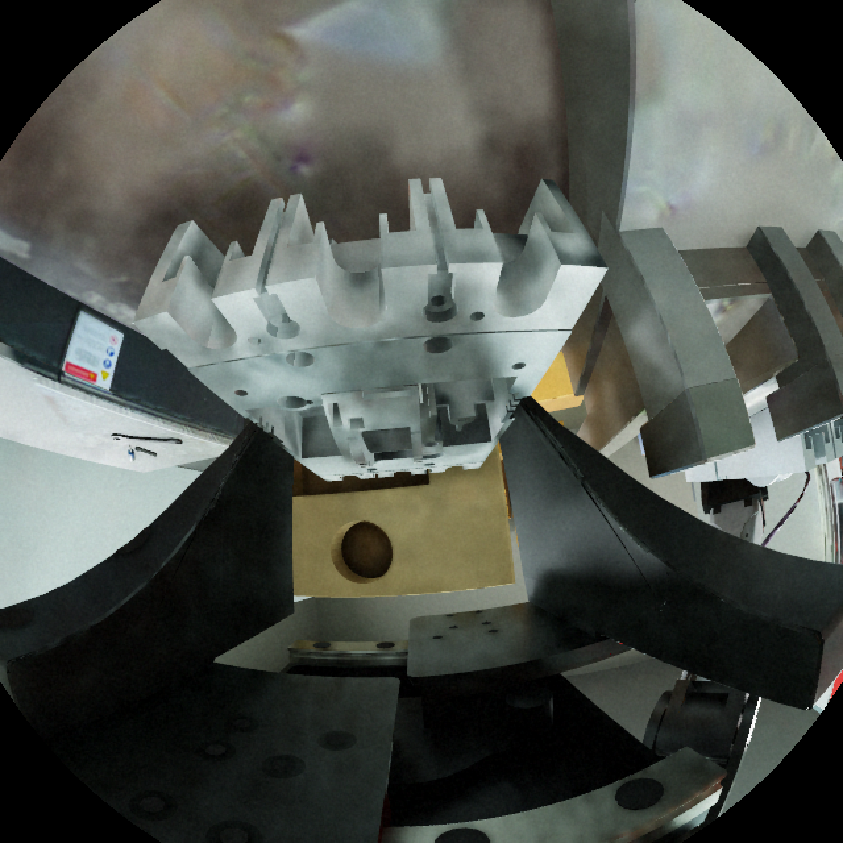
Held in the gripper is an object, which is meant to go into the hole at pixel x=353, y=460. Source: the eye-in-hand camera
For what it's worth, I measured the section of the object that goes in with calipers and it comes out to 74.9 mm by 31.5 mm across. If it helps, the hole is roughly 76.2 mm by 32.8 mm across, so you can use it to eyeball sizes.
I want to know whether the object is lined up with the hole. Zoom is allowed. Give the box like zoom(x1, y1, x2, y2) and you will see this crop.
zoom(190, 140, 680, 630)
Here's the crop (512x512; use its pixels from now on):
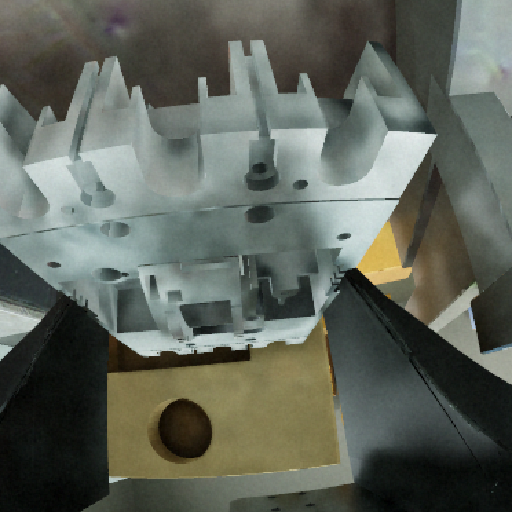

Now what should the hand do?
Swing the object's back end 6 degrees to the left and 4 degrees toward the bottom of the picture, pivoting on its leading end. Shift the object 25.4 mm to the left and 6.6 mm toward the bottom of the picture. Then push it straight in.
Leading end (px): (219, 319)
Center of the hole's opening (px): (171, 335)
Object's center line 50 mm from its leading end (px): (210, 277)
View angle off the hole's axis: 20 degrees
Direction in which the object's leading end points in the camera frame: [0.00, 0.35, 0.94]
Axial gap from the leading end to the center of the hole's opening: 5.9 mm
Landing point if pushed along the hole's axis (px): (221, 321)
